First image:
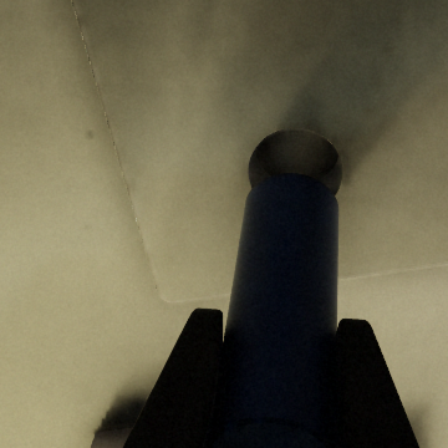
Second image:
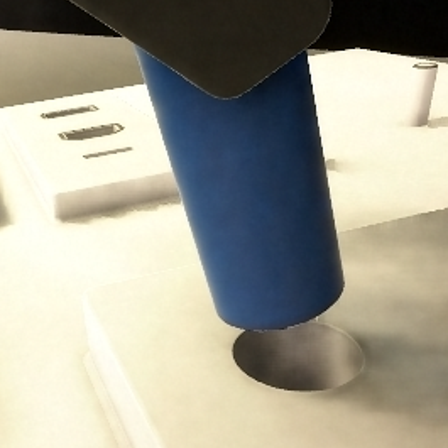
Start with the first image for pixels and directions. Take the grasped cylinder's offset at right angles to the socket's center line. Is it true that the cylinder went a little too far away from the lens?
Yes
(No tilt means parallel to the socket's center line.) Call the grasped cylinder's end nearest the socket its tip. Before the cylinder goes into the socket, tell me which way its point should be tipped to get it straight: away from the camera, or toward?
Away
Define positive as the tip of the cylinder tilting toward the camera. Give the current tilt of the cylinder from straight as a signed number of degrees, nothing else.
14
